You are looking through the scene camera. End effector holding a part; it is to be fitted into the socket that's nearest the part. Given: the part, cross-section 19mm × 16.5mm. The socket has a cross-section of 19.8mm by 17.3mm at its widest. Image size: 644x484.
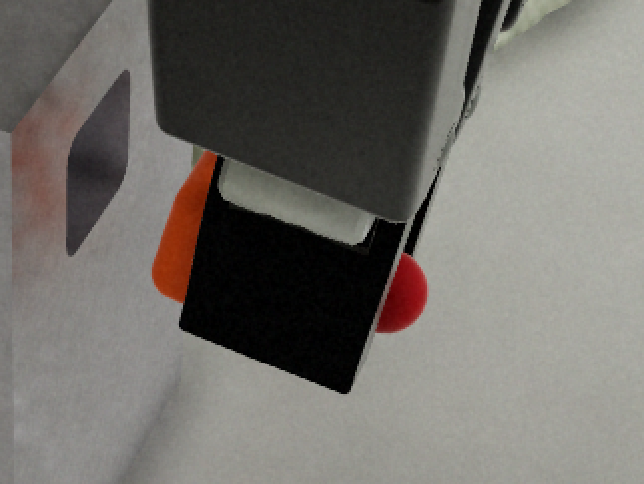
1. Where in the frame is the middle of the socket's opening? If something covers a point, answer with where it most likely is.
[98, 161]

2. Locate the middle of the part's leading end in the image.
[183, 200]

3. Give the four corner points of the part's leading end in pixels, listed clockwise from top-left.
[226, 111], [191, 207], [139, 289], [174, 191]

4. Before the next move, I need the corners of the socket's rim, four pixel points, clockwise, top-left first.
[130, 57], [127, 176], [65, 267], [66, 146]

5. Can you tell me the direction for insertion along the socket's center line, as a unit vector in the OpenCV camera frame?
[-0.93, -0.25, 0.27]

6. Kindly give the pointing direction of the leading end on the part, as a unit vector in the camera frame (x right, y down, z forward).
[-0.90, -0.42, 0.10]

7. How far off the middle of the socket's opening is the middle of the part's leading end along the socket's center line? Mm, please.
10.6 mm

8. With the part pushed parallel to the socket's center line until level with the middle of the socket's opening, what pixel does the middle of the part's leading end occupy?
[99, 179]

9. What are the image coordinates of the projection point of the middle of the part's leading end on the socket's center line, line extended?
[182, 182]

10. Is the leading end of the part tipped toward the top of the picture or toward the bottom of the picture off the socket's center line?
Up

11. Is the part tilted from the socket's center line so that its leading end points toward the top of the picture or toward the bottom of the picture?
Up

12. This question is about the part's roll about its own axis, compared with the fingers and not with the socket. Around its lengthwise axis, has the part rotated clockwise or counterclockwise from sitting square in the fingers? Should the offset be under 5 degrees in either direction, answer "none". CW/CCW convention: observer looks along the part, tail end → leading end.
none

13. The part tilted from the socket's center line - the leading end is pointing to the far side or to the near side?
Near side

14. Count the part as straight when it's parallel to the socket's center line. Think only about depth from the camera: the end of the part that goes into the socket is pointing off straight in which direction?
Toward the camera

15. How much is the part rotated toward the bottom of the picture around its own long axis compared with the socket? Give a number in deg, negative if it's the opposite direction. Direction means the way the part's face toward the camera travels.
-1
